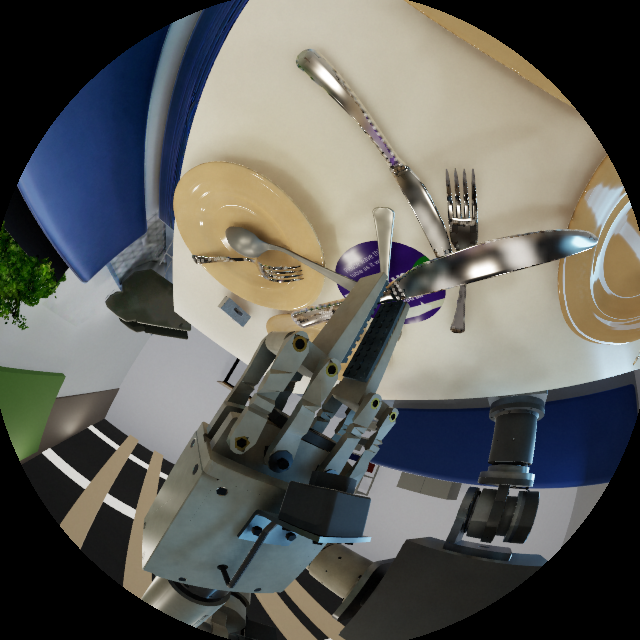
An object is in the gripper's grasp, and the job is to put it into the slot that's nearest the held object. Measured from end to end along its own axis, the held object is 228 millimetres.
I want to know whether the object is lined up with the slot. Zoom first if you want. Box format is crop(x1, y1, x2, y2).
crop(190, 260, 360, 430)
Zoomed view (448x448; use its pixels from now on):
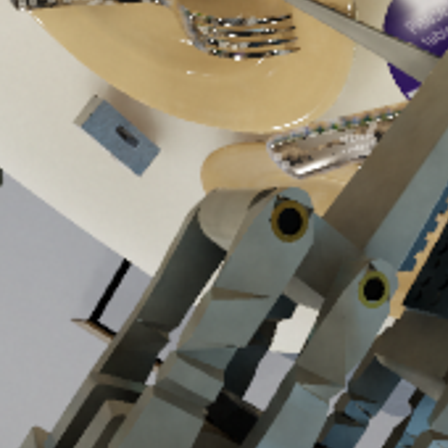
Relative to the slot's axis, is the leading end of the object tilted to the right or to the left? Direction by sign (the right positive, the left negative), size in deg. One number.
-6
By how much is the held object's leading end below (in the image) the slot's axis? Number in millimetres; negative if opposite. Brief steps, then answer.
Leading end at (277,160), slot at (127,136)
Gap along the axis ≈ 231.6 mm
Pushed straight in, it lands at (125,120)
Its miss has a component of 16.5 px toward the top of the picture
Scale that way ≈ 1.42 px/mm
Offset = 16.5 / 1.42 = 11.6 mm
So: -11.6
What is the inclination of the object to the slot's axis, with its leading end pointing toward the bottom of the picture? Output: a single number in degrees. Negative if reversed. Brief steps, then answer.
Leading end at (277,160)
50 mm back along its center line: (367,133)
If it were straight, that would be at (358,182)
The difference has a component of 46.8 px toward the top of the picture
At about 3.42 px/mm, that's 46.8 / 3.42 = 13.7 mm
Its back end leans asin(13.7 / 50) = 16° that way, so its leading end points toward the bottom of the picture
So: 16
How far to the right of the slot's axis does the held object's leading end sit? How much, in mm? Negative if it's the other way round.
-0.6
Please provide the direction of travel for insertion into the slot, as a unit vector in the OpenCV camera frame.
[-0.56, -0.12, 0.82]
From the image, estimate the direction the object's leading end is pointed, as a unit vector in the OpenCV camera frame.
[-0.61, 0.16, 0.77]
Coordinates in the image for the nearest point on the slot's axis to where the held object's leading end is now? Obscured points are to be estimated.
(279,192)
